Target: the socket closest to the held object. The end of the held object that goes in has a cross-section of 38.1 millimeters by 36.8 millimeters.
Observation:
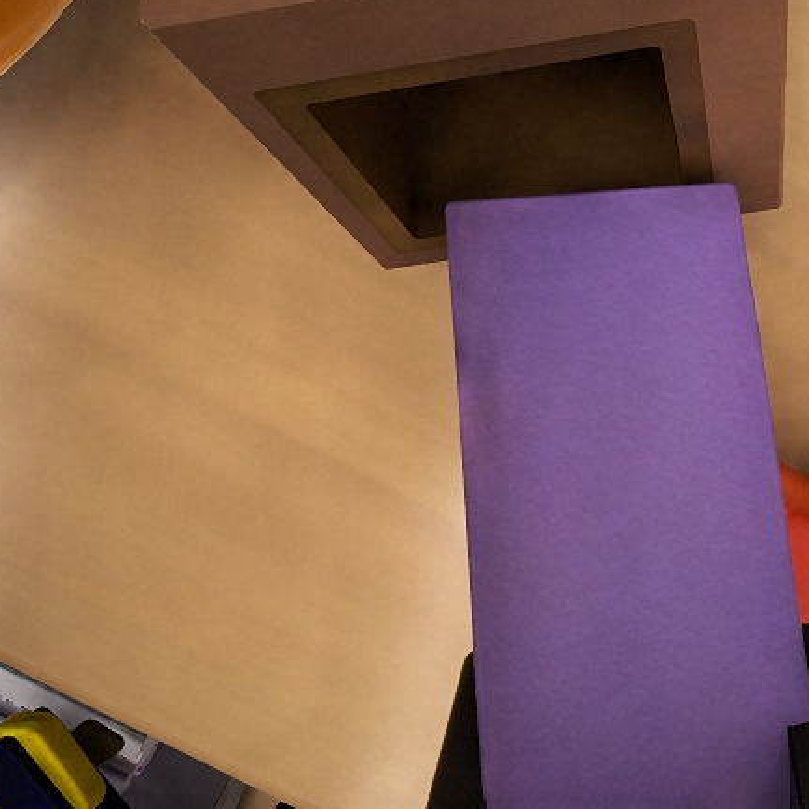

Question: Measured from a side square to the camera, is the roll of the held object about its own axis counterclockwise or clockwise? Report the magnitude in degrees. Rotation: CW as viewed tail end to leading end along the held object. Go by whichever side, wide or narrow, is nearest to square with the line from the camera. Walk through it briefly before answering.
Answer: Across its leading end, its midline runs from (454, 258) to (715, 238)
Square to the camera, that would run from (455, 262) to (716, 234)
So it's rolled about 4° clockwise
Final answer: Clockwise, 4°
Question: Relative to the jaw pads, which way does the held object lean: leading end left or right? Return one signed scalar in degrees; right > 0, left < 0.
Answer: -2
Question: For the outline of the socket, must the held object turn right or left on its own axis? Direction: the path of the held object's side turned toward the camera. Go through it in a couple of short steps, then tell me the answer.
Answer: Across its leading end, its midline runs from (454, 258) to (715, 238)
Matched to the socket, that would run from (459, 267) to (716, 228)
So it's rolled about 11° right
Final answer: Left
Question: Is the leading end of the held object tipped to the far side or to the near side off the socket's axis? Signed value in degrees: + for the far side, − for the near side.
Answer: 1
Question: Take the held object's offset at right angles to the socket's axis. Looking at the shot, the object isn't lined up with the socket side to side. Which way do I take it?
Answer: Left
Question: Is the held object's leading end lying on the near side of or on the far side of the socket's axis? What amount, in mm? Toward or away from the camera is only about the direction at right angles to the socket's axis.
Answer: Far side, 24.6 mm
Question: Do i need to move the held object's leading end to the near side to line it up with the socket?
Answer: Yes
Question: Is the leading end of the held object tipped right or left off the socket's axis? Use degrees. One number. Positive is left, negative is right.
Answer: 0
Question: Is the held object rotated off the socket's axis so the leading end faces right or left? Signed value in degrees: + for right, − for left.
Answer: 0
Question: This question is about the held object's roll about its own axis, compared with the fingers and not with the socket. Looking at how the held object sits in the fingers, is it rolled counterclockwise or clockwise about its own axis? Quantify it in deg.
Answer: Clockwise, 9°
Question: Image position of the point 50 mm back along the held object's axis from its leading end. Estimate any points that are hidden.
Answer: (627, 611)
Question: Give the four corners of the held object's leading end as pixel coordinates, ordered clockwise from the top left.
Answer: (442, 199), (737, 178), (698, 285), (464, 304)
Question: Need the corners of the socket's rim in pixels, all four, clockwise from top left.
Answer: (302, 105), (660, 44), (686, 196), (415, 239)
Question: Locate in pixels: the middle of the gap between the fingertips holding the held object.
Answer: (650, 689)
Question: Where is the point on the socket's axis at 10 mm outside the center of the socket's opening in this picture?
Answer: (528, 234)
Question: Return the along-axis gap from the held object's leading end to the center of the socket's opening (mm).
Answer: 2.7 mm
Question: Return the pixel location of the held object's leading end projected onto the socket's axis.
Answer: (522, 177)
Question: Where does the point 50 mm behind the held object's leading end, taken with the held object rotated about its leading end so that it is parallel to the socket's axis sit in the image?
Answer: (629, 611)
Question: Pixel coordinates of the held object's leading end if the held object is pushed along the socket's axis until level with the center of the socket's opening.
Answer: (584, 230)
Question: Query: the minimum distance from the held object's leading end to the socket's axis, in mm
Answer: 25.6 mm
